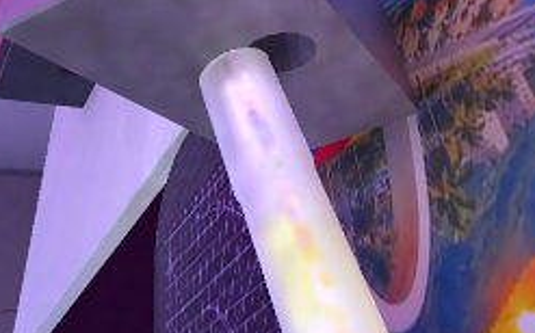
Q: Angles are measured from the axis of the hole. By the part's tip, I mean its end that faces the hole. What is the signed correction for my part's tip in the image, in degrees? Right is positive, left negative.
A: 15°
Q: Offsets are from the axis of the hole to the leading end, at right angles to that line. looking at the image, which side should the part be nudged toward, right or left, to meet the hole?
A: right
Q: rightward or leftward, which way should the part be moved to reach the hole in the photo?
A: rightward
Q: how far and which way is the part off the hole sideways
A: 9.5 mm left
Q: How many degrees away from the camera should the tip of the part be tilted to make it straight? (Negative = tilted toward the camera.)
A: -2°
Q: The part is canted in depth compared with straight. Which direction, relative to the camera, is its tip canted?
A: Away from the camera
